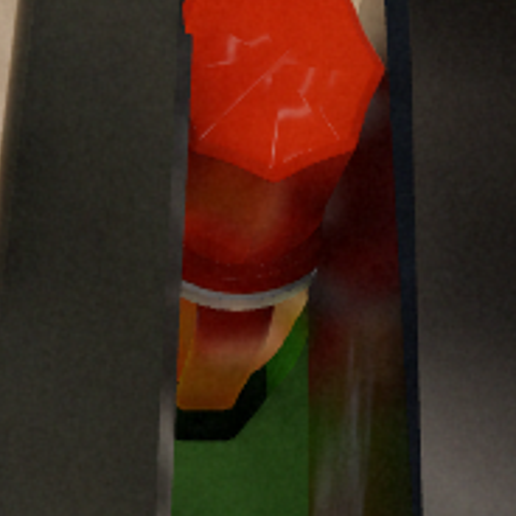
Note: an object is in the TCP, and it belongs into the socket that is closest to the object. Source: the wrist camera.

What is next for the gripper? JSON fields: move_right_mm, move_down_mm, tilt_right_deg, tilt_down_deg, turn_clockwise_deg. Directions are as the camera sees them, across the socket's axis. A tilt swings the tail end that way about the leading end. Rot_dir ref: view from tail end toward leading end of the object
{"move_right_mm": 0.1, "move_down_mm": 0.2, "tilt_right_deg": 1, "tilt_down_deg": -2, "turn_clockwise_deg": 0}
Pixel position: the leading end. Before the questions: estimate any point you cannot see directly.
(203, 304)
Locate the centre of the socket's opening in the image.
(201, 317)
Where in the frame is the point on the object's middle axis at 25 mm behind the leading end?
(228, 224)
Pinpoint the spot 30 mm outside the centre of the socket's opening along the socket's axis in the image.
(237, 203)
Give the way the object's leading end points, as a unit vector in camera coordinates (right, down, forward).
[-0.04, 0.33, 0.94]
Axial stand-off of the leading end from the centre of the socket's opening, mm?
Unclear when looking along the axis: about 0 to 9 mm. A side view would help.
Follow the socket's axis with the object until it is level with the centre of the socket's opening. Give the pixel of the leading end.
(200, 313)
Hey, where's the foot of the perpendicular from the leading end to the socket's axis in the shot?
(204, 308)
